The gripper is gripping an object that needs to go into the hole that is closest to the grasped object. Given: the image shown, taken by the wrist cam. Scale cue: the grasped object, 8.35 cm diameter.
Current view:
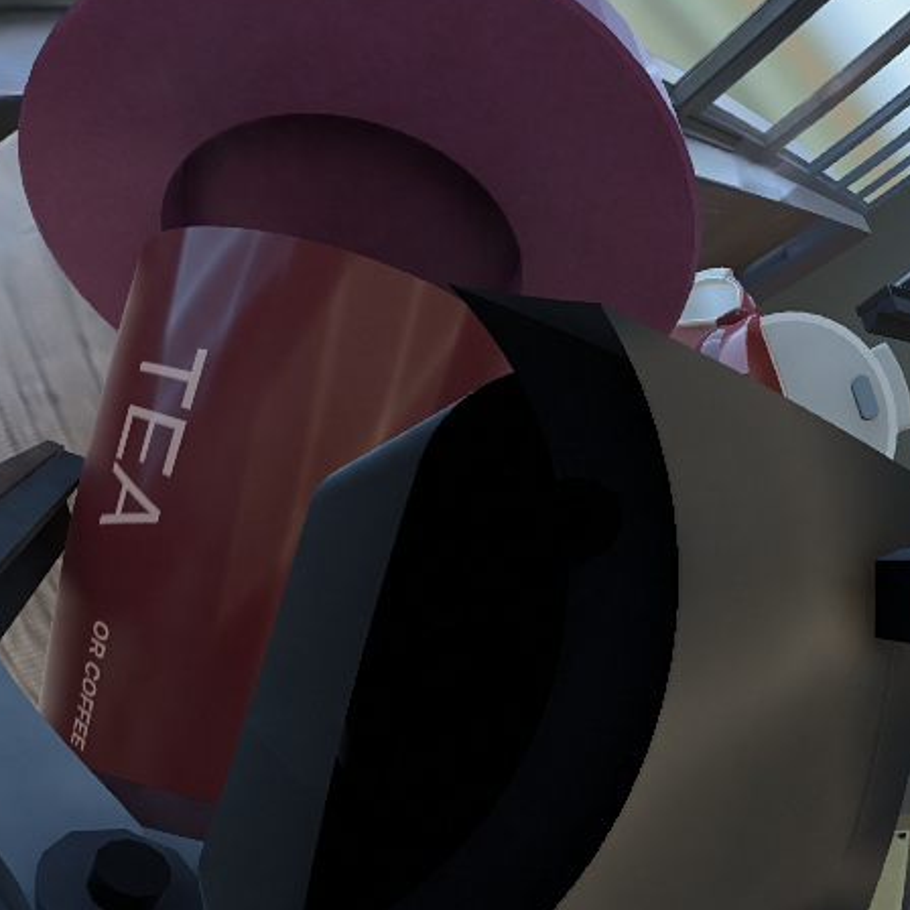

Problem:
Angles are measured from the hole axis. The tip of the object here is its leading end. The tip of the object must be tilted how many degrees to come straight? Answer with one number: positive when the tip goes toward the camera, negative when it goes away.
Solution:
-22°
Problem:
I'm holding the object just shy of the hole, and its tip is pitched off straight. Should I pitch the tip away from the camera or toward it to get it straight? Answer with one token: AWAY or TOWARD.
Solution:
AWAY
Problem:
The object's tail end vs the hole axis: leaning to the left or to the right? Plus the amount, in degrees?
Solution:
Left, 1 deg
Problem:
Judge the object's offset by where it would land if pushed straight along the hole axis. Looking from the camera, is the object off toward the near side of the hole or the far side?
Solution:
Near side
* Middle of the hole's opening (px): (334, 270)
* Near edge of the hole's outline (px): (375, 122)
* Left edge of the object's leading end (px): (146, 264)
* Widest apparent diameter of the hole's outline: 368 px
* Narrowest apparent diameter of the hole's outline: 251 px
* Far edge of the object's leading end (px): (316, 360)
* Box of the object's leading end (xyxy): [142, 224, 522, 387]
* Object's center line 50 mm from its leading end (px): (253, 547)
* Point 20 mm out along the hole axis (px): (315, 336)
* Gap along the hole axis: 19.3 mm
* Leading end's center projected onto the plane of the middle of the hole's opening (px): (345, 257)
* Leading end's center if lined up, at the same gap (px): (316, 333)
